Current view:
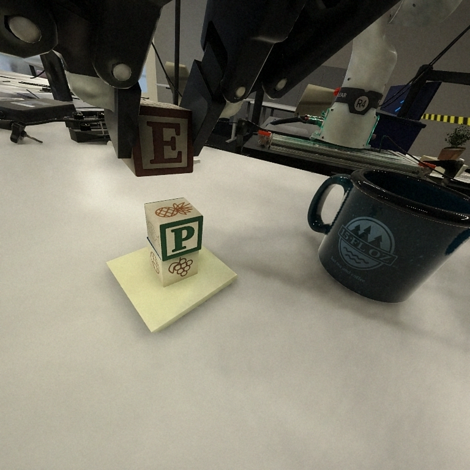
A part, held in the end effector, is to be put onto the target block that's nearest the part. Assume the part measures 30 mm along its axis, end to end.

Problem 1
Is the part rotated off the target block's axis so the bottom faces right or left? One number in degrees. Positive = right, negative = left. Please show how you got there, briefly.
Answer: Bottom at (156, 166)
20 mm back along its center line: (154, 125)
If it were straight, that would be at (153, 126)
The difference has a component of 0.2 px right
At about 2.16 px/mm, that's 0.2 / 2.16 = 0.1 mm
Its top leans asin(0.1 / 20) = 0° that way
So: 0

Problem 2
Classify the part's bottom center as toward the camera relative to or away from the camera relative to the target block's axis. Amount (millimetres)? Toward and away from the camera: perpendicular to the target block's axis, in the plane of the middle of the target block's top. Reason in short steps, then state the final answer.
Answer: Bottom at (156, 166), target block at (173, 209)
Gap along the axis ≈ 30.8 mm
Pushed straight on, it lands at (160, 214)
Its miss has a component of 4.7 px toward the camera
Scale that way ≈ 0.77 px/mm
Offset = 4.7 / 0.77 = 6.1 mm
So: toward, 6.1 mm

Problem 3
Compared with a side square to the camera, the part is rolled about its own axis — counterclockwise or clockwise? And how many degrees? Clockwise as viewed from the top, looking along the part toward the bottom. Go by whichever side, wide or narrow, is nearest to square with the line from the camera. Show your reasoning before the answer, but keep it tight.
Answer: Across its bottom, its midline runs from (127, 167) to (181, 164)
Square to the camera, that would run from (127, 164) to (184, 167)
So it's rolled about 18° counterclockwise
So: counterclockwise, 18°

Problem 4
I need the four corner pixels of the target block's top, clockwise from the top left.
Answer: (143, 203), (184, 196), (204, 215), (159, 225)

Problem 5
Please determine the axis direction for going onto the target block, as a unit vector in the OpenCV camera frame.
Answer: [-0.14, 0.81, 0.57]

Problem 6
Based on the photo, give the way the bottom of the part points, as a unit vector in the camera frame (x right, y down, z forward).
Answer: [-0.14, 0.82, 0.55]

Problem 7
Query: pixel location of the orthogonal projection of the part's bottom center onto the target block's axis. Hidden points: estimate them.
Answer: (172, 163)
